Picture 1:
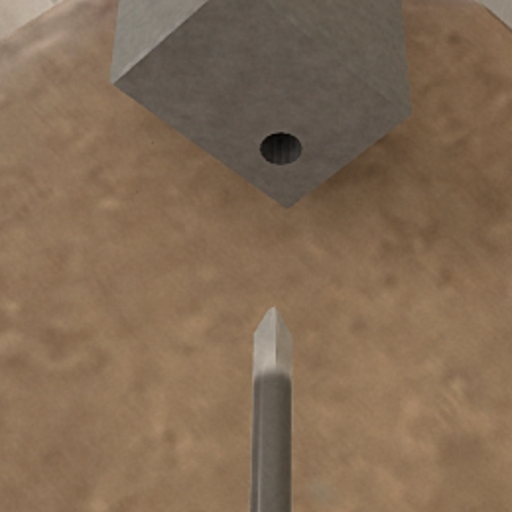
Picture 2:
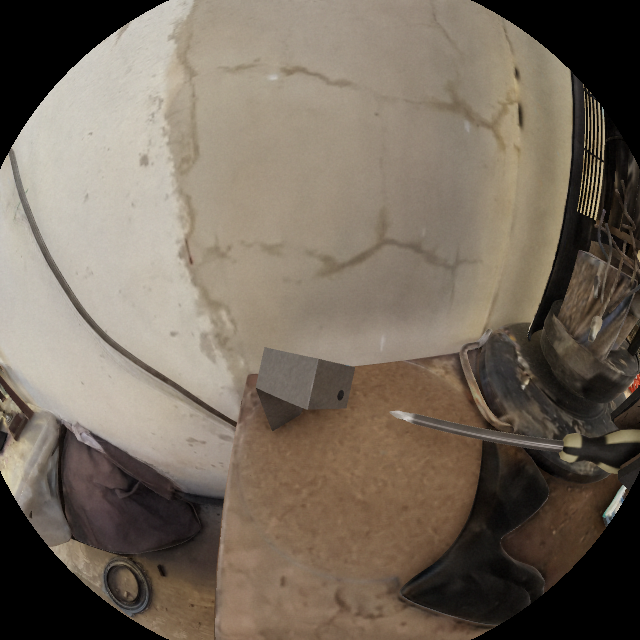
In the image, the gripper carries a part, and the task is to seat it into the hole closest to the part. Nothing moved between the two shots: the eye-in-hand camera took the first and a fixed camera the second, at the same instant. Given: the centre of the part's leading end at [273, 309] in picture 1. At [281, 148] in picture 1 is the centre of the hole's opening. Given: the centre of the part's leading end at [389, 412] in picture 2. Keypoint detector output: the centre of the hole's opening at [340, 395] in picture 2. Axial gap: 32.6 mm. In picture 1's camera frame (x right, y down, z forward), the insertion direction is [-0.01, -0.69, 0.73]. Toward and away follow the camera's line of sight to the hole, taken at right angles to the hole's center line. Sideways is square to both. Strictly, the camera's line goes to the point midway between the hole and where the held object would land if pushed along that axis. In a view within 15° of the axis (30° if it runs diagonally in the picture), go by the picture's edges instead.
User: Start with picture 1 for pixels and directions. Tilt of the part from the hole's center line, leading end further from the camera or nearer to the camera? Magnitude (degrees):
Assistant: Nearer, 2°
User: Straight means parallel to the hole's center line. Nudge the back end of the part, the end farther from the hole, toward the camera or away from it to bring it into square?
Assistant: Toward the camera
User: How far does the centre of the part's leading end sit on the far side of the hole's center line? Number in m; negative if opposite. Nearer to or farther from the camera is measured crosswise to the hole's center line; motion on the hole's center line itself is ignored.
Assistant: 0.0017
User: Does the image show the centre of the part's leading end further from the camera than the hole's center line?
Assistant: Yes
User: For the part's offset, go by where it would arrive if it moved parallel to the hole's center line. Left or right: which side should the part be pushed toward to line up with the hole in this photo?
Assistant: right
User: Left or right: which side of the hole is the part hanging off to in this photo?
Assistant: left
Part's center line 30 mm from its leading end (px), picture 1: [270, 483]
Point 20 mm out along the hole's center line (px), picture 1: [280, 238]
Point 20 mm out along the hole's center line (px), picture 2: [369, 403]
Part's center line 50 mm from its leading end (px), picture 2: [483, 434]
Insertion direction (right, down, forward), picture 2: [-0.75, -0.05, 0.66]
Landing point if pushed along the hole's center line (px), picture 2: [340, 398]
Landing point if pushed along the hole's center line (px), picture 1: [274, 157]
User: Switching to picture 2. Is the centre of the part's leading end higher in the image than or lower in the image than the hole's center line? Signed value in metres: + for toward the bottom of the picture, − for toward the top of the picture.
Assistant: 0.0019
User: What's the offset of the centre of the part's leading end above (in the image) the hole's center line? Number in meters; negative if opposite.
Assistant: -0.0019
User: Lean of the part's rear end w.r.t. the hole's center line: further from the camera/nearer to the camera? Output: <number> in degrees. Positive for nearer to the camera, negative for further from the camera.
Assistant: -1
